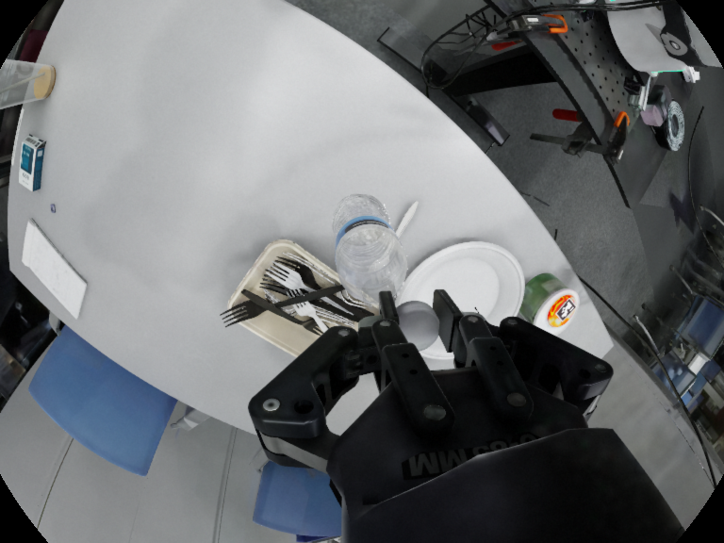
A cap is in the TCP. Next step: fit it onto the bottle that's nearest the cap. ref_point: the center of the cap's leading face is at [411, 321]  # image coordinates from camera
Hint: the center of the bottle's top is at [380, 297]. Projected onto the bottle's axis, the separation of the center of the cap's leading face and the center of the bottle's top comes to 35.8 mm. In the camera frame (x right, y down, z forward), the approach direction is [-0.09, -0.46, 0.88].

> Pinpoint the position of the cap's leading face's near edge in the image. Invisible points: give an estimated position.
[405, 301]

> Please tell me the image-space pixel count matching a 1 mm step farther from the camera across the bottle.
1.2

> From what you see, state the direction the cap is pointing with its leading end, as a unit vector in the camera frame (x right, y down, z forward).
[-0.05, -0.36, 0.93]

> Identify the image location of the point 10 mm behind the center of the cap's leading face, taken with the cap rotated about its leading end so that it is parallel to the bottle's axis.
[415, 332]

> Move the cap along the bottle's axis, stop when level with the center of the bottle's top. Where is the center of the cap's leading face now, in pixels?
[400, 290]

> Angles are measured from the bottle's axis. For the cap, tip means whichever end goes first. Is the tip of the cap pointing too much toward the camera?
No

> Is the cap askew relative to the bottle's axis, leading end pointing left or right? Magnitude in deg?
right, 0.1 degrees
